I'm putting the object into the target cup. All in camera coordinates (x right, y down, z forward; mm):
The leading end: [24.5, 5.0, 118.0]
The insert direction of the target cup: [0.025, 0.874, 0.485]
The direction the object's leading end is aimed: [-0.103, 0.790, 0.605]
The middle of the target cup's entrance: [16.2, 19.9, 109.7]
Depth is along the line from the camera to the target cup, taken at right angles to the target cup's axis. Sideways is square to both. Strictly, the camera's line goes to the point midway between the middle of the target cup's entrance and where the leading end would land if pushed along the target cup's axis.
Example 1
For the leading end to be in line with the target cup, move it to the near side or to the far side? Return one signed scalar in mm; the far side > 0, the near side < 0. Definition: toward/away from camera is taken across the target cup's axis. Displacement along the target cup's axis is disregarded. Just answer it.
-15.9
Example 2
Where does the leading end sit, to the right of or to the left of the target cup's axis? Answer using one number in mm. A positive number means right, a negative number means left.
5.6
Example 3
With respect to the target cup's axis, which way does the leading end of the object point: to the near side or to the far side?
Far side
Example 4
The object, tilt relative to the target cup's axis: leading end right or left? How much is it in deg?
9° left
